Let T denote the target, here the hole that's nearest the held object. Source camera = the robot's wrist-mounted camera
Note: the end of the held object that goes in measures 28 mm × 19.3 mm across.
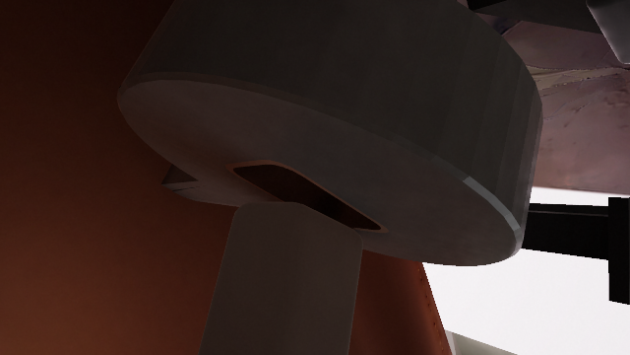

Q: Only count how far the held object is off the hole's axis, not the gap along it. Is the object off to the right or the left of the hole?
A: It's off to the right.
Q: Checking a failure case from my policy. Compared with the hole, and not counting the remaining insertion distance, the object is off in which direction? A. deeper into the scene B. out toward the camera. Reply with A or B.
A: A
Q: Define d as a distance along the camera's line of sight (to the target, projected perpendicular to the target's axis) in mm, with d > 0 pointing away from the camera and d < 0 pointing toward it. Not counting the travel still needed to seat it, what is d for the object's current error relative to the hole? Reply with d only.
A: 6
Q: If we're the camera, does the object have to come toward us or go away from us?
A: toward us
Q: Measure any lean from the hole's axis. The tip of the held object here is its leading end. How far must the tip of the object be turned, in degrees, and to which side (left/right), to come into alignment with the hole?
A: 10 degrees, right
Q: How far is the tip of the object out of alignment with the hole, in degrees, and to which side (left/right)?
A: 10 degrees, left
